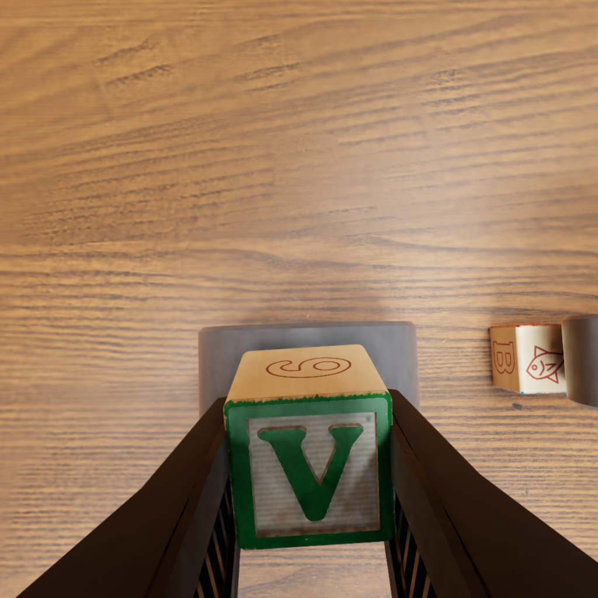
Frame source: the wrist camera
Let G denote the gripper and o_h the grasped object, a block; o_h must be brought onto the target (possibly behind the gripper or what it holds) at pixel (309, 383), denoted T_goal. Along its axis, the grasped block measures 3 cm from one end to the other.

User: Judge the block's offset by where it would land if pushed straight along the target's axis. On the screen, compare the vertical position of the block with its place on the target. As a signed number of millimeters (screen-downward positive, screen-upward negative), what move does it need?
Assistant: -3.8 mm
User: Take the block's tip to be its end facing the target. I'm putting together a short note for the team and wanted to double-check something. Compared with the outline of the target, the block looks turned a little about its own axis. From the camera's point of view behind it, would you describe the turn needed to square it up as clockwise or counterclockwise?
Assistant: Clockwise
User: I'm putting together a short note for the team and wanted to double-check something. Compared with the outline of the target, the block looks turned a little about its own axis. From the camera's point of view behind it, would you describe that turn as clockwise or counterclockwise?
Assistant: Counterclockwise
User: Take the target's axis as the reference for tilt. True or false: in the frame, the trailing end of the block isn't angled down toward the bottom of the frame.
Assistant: False
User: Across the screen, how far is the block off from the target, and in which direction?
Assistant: 0.8 mm to the left
